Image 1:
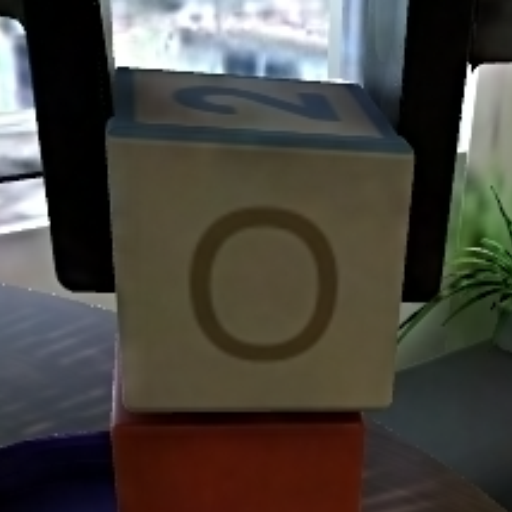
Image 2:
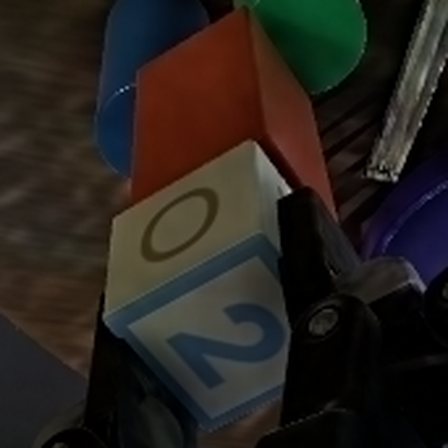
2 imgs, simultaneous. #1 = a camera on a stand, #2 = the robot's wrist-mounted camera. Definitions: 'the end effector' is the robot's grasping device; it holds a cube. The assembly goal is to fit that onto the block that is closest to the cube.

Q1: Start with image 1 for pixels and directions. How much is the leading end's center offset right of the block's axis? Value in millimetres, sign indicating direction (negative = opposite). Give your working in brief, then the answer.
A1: Leading end at (250, 359), block at (234, 371)
Gap along the axis ≈ 2.0 mm
Pushed straight on, it lands at (250, 374)
Its miss has a component of 16.0 px right
Scale that way ≈ 8.02 px/mm
Offset = 16.0 / 8.02 = 2.0 mm
=> 2.0
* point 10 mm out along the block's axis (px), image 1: (233, 295)
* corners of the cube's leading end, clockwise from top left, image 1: (123, 311), (350, 314), (392, 415), (123, 416)
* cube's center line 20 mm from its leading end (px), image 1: (251, 199)
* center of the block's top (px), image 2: (238, 228)
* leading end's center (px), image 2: (226, 235)
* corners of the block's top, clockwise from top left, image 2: (125, 209), (265, 130), (346, 246), (213, 316)
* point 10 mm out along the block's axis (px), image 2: (240, 259)
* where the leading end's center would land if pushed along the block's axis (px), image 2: (226, 229)
